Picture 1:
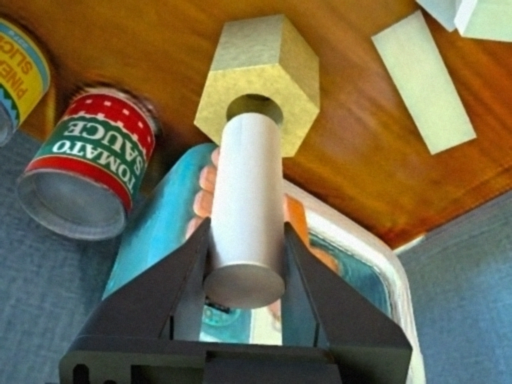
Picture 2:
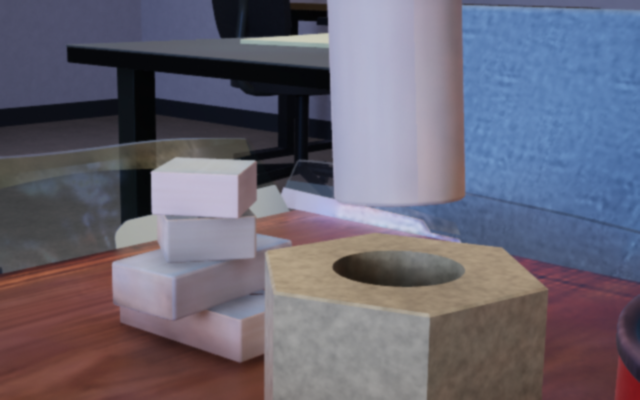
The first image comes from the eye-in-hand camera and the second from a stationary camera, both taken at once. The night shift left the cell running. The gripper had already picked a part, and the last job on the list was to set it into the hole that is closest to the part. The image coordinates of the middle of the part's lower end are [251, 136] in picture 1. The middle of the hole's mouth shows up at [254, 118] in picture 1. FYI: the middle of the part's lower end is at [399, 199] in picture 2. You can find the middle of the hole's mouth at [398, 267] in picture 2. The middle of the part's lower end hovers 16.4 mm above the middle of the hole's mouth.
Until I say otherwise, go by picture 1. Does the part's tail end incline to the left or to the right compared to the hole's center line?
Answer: Right
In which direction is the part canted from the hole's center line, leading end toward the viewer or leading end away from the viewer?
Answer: Away
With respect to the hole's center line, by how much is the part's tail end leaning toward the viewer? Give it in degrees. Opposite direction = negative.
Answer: +4
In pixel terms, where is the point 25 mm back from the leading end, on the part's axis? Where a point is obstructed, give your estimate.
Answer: [251, 168]
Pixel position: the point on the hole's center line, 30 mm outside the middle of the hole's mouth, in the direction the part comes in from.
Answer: [248, 154]
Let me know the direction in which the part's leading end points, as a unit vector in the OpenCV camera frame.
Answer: [0.01, -0.69, 0.72]
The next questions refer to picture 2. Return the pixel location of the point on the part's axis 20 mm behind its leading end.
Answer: [397, 112]
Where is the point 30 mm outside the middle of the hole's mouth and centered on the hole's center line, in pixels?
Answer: [402, 140]
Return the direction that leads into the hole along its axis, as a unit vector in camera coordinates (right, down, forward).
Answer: [-0.01, 0.98, 0.21]
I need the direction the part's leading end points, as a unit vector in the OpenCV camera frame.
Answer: [0.03, 0.99, 0.12]
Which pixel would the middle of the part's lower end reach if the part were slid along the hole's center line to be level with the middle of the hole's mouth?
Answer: [397, 267]
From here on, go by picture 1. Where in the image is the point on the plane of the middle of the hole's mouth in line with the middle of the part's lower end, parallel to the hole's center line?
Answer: [254, 117]
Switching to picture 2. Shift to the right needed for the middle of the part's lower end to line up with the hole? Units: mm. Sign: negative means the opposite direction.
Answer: +0.3
